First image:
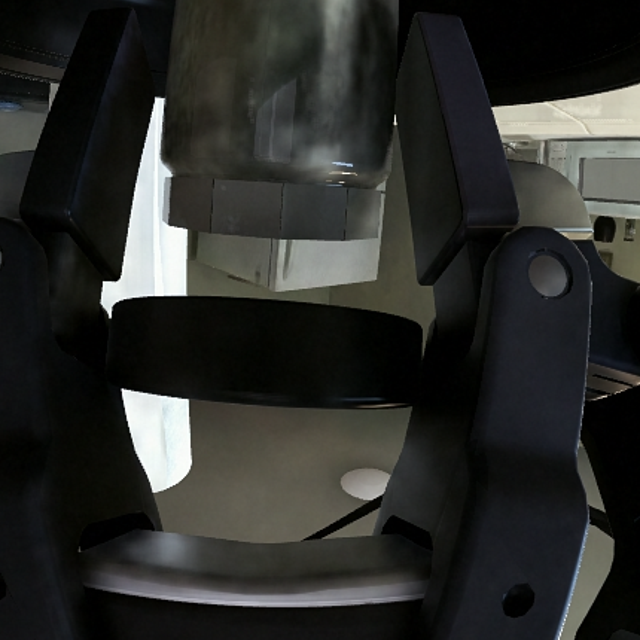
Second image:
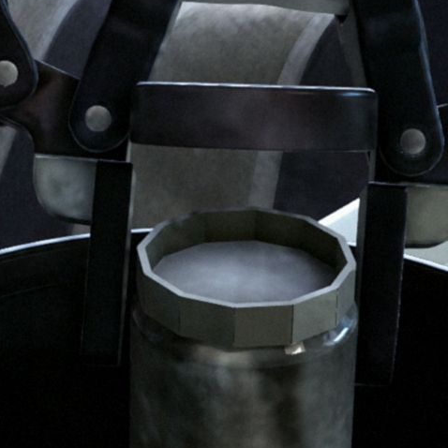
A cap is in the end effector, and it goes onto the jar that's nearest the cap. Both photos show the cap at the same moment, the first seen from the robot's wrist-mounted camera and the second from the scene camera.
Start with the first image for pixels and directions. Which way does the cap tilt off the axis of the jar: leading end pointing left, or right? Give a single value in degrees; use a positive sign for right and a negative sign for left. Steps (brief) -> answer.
Leading end at [266, 325]
10 mm back along its center line: [262, 393]
If it were straight, that would be at [263, 387]
The difference has a component of 0.5 px left
At about 6.83 px/mm, that's 0.5 / 6.83 = 0.1 mm
Its tail end leans asin(0.1 / 10) = 1° that way, so its leading end points right
Answer: 1

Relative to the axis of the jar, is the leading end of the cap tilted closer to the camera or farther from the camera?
farther

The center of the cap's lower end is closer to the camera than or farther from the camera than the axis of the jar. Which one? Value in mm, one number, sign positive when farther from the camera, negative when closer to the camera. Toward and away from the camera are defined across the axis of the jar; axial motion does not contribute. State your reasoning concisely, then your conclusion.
The first image: leading end at [266, 325], jar at [271, 227]
The second image: leading end at [252, 146], jar at [245, 254]
Let g be the gap along the axis, d the offset away from the first image's camera, and s the offset to the right in the first image
s ≈ 0.3 mm
In the first image it looks 14.3 mm out along the axis: 1.0 g - 0.08 d = 14.3
In the second image it looks 19.6 mm out along the axis: 0.89 g - 0.46 d - 0.01 s = 19.6
Solving: g = 12.9 mm, d = -17.7 mm
Answer: -17.7
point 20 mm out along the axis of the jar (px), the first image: [264, 335]
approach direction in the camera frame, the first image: [0.07, -1.00, -0.05]
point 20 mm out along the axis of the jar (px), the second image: [249, 152]
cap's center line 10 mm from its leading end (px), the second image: [254, 91]
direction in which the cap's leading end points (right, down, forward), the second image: [-0.03, 1.00, 0.05]
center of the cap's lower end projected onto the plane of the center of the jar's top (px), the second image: [250, 209]
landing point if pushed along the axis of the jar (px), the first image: [272, 237]
